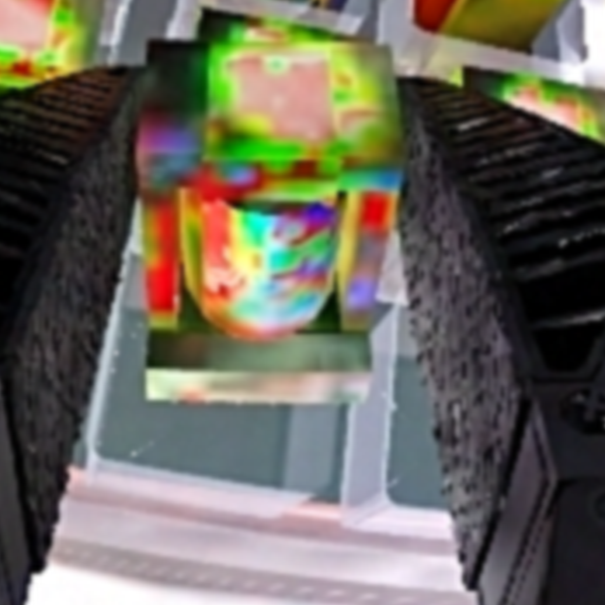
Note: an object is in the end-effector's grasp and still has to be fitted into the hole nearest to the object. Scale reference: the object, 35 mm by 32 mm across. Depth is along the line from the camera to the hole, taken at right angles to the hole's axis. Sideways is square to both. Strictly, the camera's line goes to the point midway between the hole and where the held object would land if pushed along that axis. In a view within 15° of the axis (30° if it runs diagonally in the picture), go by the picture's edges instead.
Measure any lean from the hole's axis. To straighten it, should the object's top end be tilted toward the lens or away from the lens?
Toward the lens, 6.3 degrees.
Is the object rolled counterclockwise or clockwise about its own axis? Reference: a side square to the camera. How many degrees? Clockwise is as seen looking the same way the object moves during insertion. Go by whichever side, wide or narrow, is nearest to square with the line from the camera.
3.4° counterclockwise
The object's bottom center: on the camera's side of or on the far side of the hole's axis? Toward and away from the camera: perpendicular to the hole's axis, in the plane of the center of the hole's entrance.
Far side
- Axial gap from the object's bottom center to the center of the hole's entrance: 7.7 mm
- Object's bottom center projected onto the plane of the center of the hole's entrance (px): [246, 335]
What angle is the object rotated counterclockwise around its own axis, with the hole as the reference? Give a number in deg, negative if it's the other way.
5.6
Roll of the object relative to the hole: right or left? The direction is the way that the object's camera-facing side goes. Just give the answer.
Right
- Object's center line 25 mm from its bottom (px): [261, 227]
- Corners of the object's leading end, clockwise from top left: [178, 241], [331, 244], [340, 405], [170, 403]
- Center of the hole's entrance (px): [226, 363]
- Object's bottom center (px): [255, 320]
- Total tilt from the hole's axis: 15.5°
